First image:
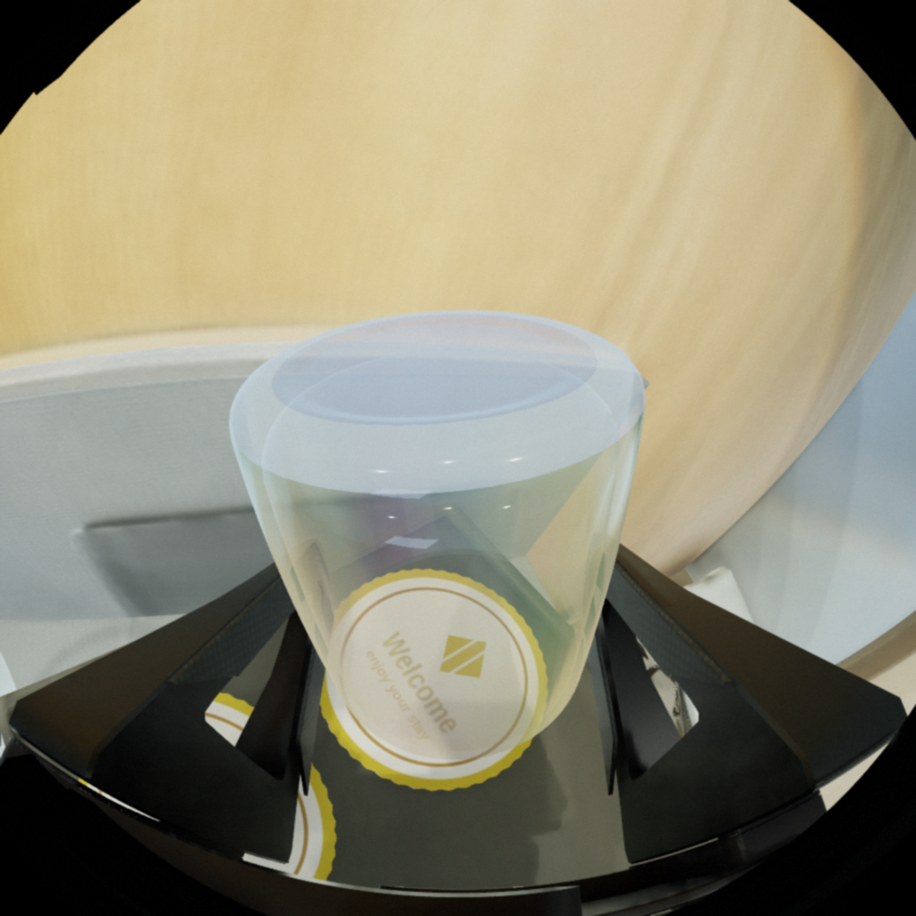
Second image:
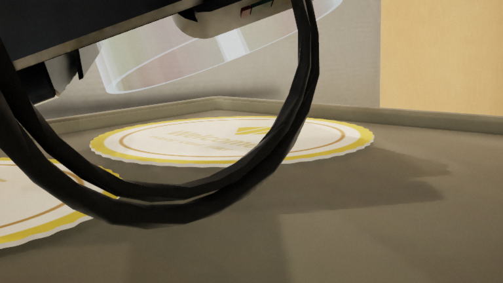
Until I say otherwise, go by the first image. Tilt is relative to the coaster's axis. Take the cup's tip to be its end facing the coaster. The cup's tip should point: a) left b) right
a
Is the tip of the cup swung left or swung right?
It's swung right.
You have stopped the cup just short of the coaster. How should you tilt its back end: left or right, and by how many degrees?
Right, 19°
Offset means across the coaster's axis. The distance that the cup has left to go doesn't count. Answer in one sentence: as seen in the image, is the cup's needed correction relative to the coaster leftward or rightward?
Its needed correction is rightward.
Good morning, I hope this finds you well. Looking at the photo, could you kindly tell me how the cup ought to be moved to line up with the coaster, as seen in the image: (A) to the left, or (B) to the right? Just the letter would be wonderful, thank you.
B
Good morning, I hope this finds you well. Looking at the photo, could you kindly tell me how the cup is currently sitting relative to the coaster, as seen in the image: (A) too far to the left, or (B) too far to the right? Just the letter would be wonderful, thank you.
A
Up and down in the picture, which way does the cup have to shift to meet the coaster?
Down
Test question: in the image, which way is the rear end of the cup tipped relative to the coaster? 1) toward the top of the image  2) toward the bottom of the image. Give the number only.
1
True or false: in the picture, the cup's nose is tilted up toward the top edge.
False
